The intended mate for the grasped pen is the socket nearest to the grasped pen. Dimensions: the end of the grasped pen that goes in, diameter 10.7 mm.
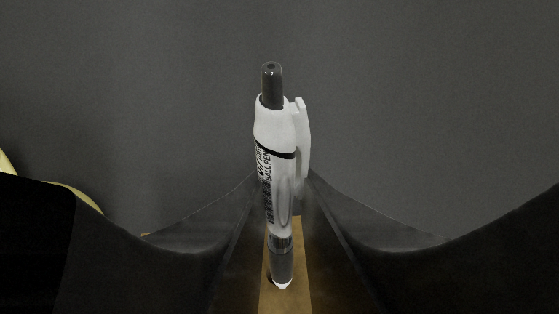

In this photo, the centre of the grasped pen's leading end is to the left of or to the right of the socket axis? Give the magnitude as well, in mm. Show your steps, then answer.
Leading end at [282, 285], socket at [278, 273]
Gap along the axis ≈ 0.1 mm
Pushed straight in, it lands at [282, 285]
Its miss has a component of 2.3 px right
Scale that way ≈ 1.93 px/mm
Offset = 2.3 / 1.93 = 1.2 mm
Final answer: Right, 1.2 mm

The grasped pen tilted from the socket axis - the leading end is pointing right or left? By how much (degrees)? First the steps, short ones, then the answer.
Leading end at [282, 285]
50 mm back along its center line: [280, 246]
If it were straight, that would be at [277, 245]
The difference has a component of 2.7 px right
At about 2.49 px/mm, that's 2.7 / 2.49 = 1.1 mm
Its tail end leans asin(1.1 / 50) = 1° that way, so its leading end points left
Final answer: Left, 1 deg

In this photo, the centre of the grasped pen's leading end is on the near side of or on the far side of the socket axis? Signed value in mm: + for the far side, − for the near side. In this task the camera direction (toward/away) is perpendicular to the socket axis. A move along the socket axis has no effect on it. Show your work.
Leading end at [282, 285], socket at [278, 273]
Gap along the axis ≈ 0.1 mm
Pushed straight in, it lands at [282, 285]
Its miss has a component of 12.9 px to the near side
Scale that way ≈ 1.93 px/mm
Offset = 12.9 / 1.93 = 6.7 mm
Final answer: -6.7

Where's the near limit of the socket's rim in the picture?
[280, 285]

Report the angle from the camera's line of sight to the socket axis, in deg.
20 deg

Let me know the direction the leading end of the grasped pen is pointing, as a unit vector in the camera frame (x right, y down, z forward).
[0.02, 0.61, 0.79]

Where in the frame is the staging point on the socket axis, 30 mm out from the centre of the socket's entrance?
[275, 250]

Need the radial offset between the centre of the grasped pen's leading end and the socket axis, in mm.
6.8 mm
